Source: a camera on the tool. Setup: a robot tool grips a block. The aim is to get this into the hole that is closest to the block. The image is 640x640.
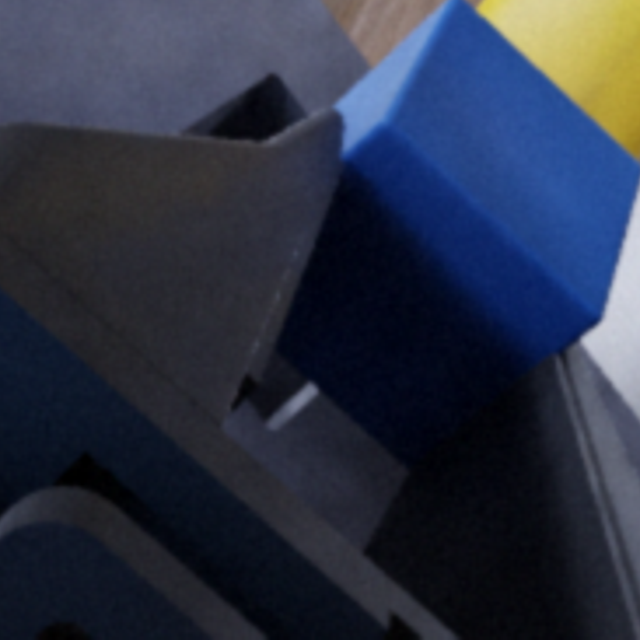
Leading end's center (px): (348, 299)
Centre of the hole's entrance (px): (273, 239)
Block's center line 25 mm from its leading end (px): (521, 148)
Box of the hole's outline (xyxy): [92, 71, 435, 433]
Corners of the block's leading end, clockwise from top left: (293, 142), (476, 310), (411, 477), (200, 288)
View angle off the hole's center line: 42.2°
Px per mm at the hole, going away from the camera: 7.8
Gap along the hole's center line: 5 mm
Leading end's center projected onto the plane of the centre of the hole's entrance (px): (316, 323)

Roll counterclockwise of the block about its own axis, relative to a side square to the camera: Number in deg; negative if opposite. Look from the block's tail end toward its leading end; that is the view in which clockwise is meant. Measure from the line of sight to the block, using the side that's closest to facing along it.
14.0

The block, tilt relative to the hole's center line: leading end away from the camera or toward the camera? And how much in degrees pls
Toward, 10.7°

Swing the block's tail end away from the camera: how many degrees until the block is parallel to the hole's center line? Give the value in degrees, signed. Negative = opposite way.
-10.7

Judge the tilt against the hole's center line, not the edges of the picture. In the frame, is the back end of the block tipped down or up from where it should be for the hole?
up

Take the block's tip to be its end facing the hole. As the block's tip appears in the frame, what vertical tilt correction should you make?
Tip tilted up

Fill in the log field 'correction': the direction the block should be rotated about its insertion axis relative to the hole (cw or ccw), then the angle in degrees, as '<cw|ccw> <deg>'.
cw 13.9
